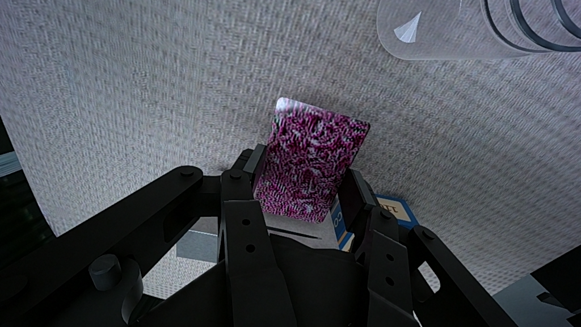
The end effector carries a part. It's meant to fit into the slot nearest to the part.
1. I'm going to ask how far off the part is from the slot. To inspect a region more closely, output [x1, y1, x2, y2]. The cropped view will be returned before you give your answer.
[150, 80, 360, 290]
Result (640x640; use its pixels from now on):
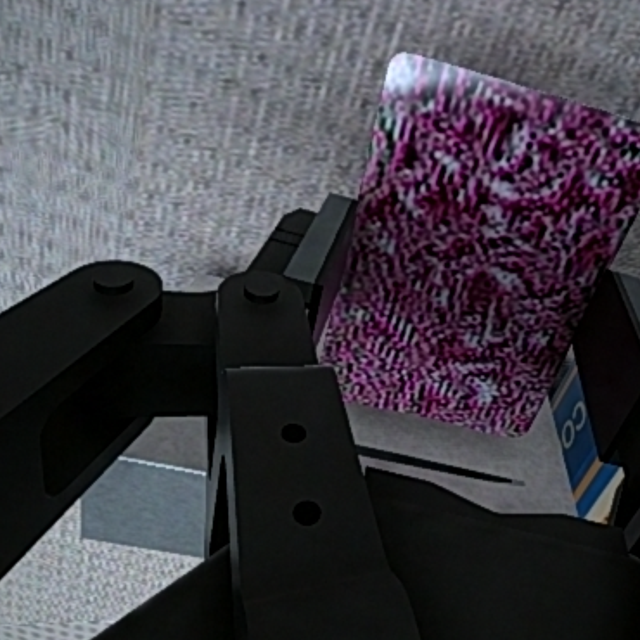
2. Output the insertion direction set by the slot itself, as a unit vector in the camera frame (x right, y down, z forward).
[-0.28, 0.84, 0.47]
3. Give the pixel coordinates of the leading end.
[420, 417]
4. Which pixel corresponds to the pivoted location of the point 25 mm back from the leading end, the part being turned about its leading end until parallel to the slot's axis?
[448, 343]
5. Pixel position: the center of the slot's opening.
[403, 459]
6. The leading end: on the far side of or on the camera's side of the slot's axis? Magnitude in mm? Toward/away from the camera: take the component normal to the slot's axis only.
Far side, 8 mm
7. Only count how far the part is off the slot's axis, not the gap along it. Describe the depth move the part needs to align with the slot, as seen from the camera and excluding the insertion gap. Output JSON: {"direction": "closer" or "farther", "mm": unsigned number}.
{"direction": "closer", "mm": 8}
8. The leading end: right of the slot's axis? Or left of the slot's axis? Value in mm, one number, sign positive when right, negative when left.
0
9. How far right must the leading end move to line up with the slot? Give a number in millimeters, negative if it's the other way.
0
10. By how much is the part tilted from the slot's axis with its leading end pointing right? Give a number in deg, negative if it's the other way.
+1
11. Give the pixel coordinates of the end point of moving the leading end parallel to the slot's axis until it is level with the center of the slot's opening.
[412, 438]
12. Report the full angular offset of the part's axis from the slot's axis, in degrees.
1°
